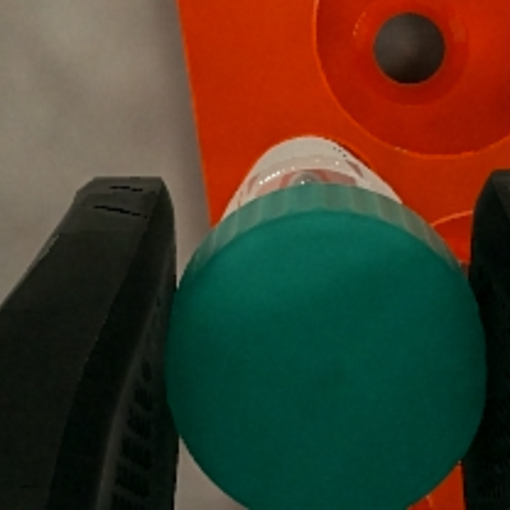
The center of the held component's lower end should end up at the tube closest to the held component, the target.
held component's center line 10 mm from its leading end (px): (326, 370)
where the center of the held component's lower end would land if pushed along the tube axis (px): (318, 304)
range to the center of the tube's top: 14.2 cm
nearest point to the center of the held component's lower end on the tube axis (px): (320, 280)
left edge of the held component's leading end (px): (169, 333)
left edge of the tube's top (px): (212, 257)
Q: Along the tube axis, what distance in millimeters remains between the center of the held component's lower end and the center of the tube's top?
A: Hard to tell from nearly end-on: roughly 12 to 27 mm. A look from the side would help.
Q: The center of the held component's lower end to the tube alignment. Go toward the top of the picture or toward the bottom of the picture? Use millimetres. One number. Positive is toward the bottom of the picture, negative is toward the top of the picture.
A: -3.7
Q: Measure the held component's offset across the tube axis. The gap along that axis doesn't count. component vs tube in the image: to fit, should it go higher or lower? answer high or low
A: high
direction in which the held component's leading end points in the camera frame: [0.03, -0.06, 1.00]
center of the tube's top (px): (316, 257)
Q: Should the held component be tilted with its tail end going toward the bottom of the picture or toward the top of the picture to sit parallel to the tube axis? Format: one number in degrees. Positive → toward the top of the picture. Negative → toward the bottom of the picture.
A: 7
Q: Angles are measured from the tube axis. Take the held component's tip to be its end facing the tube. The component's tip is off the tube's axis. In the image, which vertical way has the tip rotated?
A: Up
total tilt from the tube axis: 7°
